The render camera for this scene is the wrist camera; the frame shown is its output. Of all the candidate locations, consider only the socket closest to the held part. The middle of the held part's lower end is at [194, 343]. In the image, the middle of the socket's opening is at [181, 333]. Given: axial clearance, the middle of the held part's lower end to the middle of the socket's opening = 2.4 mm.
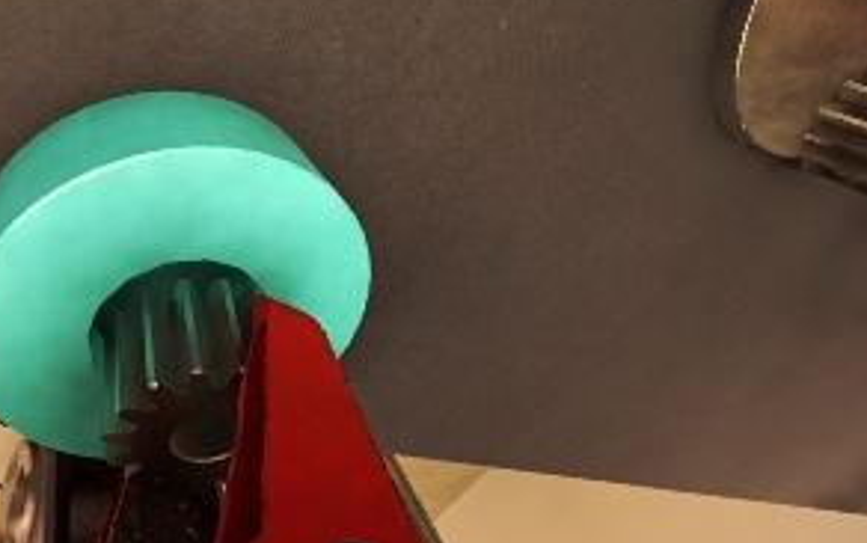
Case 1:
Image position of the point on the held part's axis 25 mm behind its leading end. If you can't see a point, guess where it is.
[208, 437]
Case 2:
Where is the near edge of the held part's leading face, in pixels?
[174, 279]
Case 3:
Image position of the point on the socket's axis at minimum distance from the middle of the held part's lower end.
[183, 340]
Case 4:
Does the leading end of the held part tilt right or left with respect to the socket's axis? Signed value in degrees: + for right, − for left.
7
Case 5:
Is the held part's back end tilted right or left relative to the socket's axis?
Left
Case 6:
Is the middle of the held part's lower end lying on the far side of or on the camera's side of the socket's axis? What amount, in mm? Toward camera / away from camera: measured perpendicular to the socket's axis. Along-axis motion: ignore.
Far side, 2.1 mm
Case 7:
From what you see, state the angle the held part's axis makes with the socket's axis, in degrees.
7 deg
